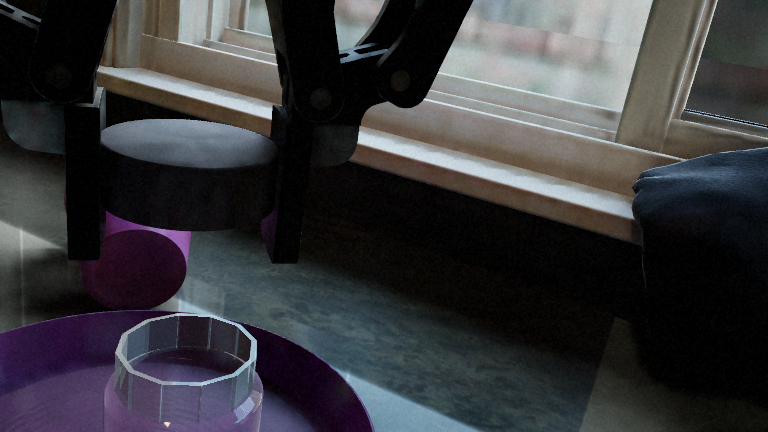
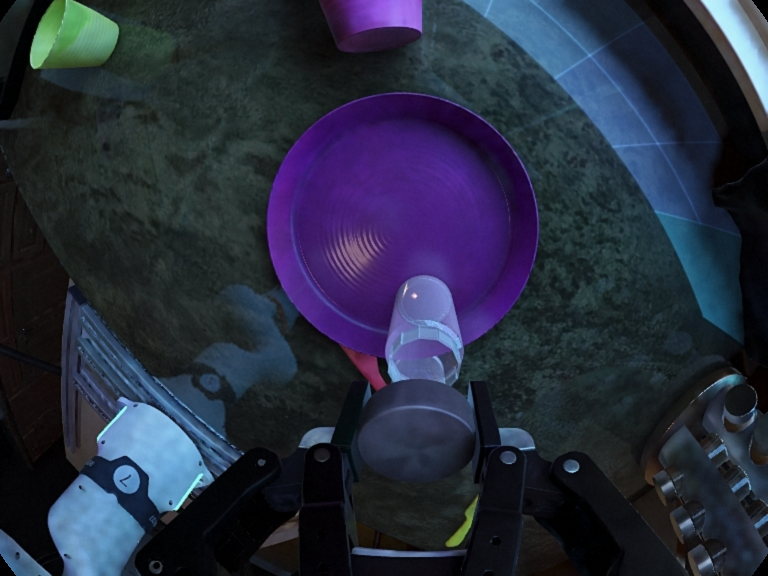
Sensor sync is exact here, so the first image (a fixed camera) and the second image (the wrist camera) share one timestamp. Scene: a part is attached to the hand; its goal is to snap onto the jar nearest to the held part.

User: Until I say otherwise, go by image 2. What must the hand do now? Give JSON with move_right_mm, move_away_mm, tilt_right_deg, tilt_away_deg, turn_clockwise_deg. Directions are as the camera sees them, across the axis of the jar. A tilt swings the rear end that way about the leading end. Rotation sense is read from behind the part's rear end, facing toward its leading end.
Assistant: {"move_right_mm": 2.3, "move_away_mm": 2.6, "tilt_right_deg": 1, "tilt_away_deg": -1, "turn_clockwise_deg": 0}
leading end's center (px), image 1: [189, 198]
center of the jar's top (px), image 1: [189, 346]
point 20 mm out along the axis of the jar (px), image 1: [193, 279]
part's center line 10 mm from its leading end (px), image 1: [190, 160]
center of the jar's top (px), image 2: [424, 368]
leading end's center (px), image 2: [417, 421]
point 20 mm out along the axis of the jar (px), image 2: [424, 393]
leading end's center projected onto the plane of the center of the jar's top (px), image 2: [419, 364]
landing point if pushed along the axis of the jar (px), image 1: [180, 341]
